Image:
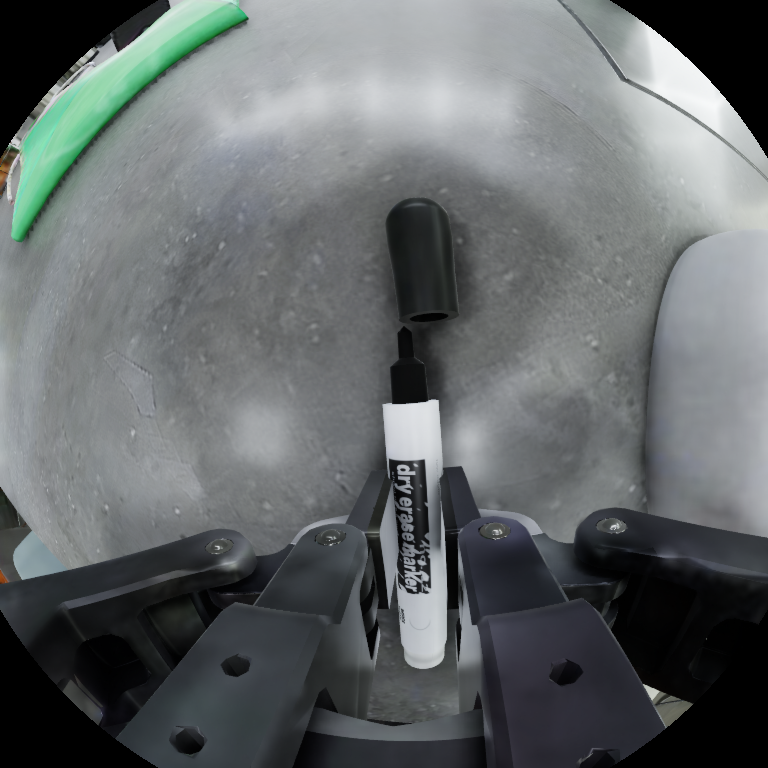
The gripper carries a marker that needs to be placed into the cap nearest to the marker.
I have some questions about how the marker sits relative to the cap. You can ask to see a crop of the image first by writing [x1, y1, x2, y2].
[330, 280, 500, 450]
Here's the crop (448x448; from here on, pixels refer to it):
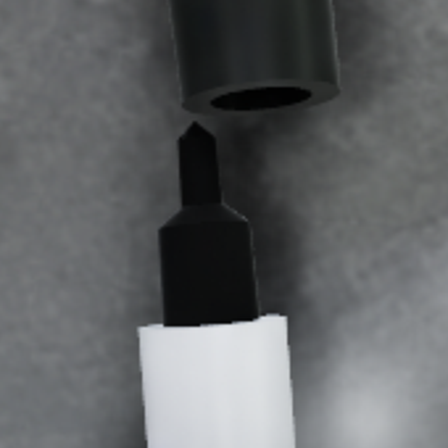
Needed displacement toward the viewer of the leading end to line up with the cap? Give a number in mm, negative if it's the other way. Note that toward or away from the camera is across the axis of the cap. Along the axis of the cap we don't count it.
1.2
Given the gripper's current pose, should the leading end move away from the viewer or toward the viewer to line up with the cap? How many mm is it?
1.2 mm toward
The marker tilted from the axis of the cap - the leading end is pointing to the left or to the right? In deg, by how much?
0 deg
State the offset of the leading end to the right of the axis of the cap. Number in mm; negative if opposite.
-7.0
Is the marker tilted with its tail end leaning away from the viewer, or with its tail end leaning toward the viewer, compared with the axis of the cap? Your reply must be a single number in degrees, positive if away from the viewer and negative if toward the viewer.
0
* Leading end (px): (194, 120)
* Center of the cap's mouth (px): (261, 99)
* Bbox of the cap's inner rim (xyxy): [209, 86, 312, 110]
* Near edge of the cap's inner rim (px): (262, 87)
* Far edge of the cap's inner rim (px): (260, 109)
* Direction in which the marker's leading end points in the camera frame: [-0.08, -1.00, 0.01]
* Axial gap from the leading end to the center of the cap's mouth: 1.4 mm
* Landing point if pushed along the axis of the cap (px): (193, 107)
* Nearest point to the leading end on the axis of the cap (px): (262, 112)
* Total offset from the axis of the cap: 7.1 mm
